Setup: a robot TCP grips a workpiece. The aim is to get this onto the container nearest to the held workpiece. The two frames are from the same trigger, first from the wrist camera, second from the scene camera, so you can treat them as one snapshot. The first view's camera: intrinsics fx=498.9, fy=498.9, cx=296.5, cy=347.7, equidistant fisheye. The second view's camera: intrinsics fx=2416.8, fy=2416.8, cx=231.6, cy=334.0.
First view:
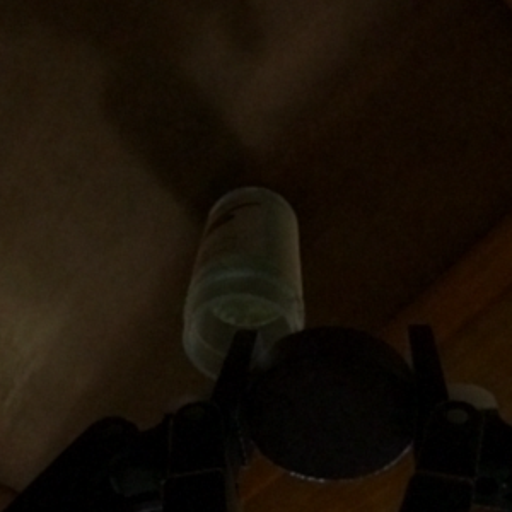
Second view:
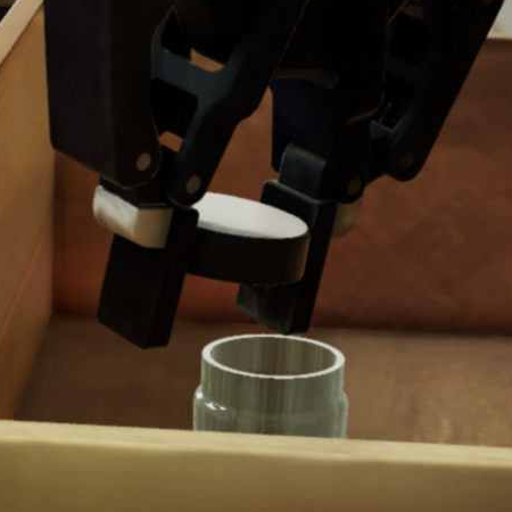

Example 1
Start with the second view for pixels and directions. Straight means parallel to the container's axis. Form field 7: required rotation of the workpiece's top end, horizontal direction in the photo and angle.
Left, 8.5°
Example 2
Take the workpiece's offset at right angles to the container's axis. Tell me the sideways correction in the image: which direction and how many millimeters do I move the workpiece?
Right, 15.3 mm
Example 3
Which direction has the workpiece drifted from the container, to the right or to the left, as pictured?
It has drifted to the left.
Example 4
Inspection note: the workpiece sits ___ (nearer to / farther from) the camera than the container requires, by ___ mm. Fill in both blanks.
Nearer to, 22.4 mm
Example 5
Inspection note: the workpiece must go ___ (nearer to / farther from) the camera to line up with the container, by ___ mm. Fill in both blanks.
Farther from, 22.4 mm
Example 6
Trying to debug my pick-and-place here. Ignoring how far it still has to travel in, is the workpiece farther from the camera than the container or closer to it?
Closer
